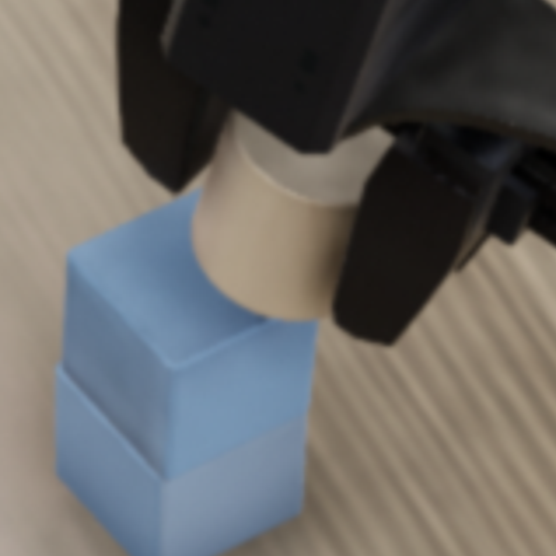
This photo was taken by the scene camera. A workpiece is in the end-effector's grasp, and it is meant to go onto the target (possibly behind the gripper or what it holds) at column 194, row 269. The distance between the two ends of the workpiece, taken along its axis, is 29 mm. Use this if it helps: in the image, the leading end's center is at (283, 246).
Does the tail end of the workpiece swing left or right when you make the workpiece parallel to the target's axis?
Left

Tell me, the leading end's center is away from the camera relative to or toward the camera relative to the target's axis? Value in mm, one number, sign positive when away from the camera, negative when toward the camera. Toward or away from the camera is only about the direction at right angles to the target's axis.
-5

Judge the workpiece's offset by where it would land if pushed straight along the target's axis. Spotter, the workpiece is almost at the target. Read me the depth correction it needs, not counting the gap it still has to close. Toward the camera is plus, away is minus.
-5 mm

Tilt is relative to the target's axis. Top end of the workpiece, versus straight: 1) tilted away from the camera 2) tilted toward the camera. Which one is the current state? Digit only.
2

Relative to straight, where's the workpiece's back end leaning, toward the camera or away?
It's leaning toward the camera.

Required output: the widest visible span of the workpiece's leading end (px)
190 px

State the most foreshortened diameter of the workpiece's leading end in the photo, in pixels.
145 px

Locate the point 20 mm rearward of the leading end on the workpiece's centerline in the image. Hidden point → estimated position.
(313, 165)

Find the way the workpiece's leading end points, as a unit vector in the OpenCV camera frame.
[-0.25, 0.59, 0.77]

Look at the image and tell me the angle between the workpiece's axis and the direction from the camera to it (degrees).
40 degrees

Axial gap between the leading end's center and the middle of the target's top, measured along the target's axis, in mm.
12 mm

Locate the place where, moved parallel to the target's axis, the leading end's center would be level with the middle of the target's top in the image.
(278, 300)

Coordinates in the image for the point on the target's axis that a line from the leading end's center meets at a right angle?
(198, 216)

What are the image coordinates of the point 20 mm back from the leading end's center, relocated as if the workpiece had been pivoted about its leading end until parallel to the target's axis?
(290, 152)
